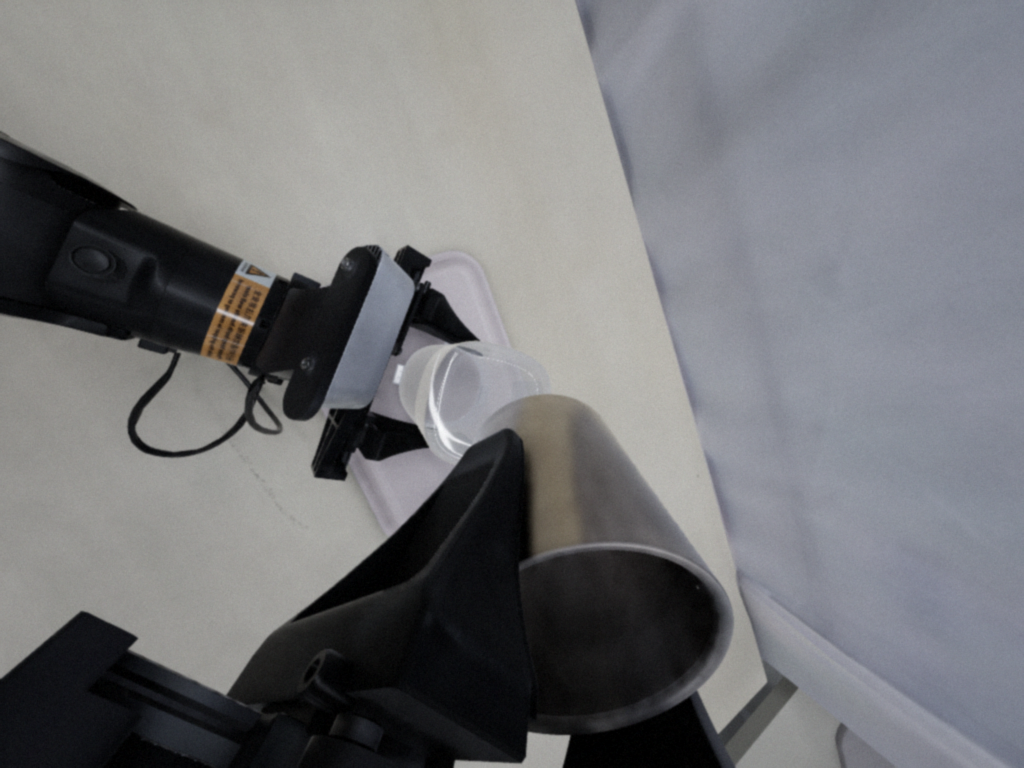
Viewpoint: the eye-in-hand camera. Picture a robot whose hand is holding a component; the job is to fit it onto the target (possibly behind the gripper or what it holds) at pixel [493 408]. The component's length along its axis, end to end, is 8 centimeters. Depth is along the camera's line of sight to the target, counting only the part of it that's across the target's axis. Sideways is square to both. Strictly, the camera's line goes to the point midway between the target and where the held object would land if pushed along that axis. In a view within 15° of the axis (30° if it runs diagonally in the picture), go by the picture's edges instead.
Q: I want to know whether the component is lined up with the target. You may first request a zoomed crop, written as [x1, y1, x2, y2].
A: [330, 320, 770, 760]
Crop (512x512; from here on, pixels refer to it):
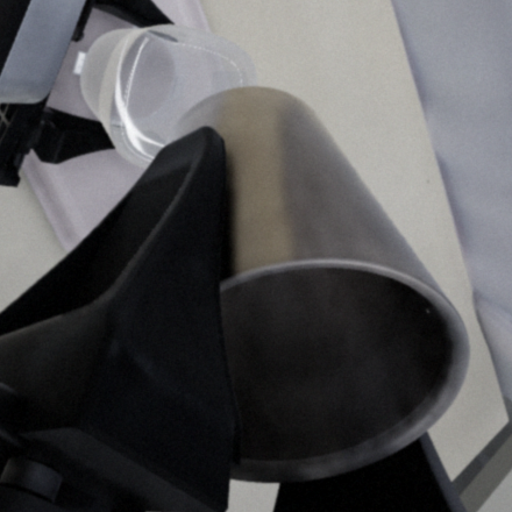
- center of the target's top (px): (190, 102)
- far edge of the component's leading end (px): (311, 204)
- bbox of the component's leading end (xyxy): [162, 86, 332, 233]
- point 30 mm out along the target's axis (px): (215, 113)
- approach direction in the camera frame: [-0.35, -0.06, 0.93]
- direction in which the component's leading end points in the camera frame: [-0.05, -0.35, 0.93]
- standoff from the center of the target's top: 20.0 mm
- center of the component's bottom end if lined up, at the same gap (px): (206, 109)
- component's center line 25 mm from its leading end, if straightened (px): (280, 186)
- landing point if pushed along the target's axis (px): (228, 152)

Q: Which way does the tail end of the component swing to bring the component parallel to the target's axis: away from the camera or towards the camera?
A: away

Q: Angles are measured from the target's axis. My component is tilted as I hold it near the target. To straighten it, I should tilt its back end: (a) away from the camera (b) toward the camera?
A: a

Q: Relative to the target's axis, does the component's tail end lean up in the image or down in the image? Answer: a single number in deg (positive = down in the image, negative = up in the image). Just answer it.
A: 23

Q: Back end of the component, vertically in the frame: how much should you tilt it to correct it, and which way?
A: 23°, up

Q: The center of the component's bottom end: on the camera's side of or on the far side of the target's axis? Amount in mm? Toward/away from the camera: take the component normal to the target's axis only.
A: 27.9 mm to the far side

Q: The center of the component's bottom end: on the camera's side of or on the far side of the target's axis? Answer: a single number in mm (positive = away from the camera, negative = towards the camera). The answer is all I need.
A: 27.9
